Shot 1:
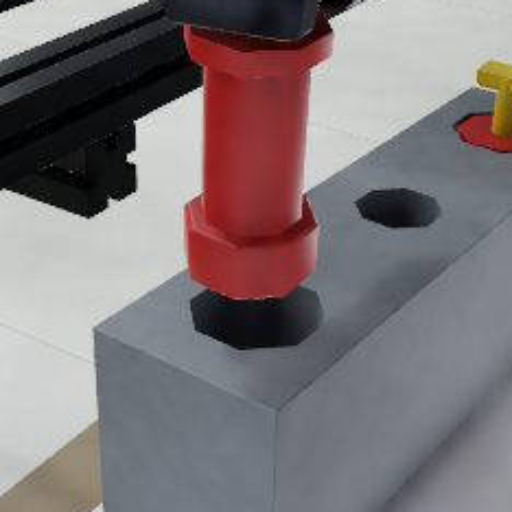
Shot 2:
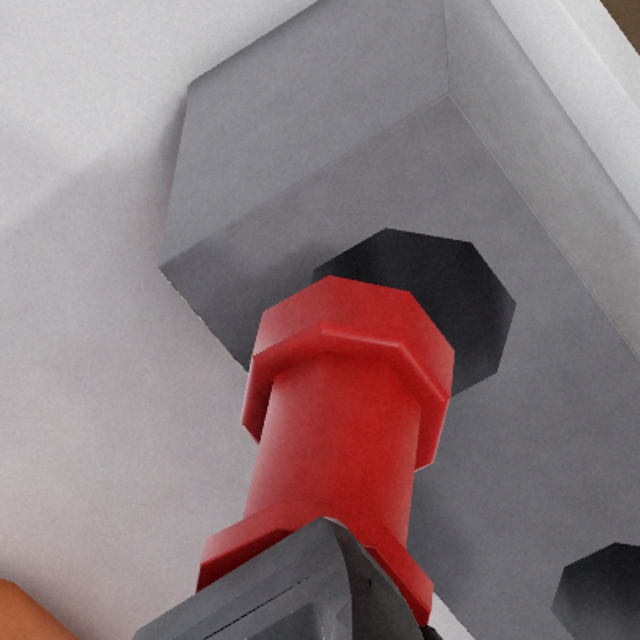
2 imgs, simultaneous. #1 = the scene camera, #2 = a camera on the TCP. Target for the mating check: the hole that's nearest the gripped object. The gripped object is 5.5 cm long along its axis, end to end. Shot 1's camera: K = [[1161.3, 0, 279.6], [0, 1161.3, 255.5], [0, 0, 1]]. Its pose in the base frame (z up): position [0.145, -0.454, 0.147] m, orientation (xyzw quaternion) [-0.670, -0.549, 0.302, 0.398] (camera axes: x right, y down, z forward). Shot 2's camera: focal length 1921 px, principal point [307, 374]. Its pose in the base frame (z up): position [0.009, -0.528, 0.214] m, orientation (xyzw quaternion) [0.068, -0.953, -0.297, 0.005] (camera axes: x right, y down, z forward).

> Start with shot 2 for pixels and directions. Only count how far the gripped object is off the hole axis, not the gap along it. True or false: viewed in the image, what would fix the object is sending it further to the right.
True

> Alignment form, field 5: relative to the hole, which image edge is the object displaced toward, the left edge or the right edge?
Left edge

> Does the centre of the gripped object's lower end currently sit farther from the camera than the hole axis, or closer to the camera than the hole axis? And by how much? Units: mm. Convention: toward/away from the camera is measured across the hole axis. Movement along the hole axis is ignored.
3.7 mm closer
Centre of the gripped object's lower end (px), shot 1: [248, 265]
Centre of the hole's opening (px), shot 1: [257, 310]
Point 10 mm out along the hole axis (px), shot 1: [258, 257]
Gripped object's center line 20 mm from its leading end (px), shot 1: [253, 150]
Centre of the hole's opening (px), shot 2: [406, 321]
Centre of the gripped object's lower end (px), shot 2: [352, 358]
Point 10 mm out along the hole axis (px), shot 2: [408, 375]
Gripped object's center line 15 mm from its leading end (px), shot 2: [337, 447]
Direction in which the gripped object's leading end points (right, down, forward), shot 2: [0.11, -0.55, 0.83]
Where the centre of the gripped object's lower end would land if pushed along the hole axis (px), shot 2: [353, 291]
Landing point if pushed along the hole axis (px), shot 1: [247, 332]

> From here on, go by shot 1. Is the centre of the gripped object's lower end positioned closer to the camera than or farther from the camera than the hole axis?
Closer

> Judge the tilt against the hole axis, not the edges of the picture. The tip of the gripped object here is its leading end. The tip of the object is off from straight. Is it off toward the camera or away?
away

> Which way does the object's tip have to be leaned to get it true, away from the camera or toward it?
Toward
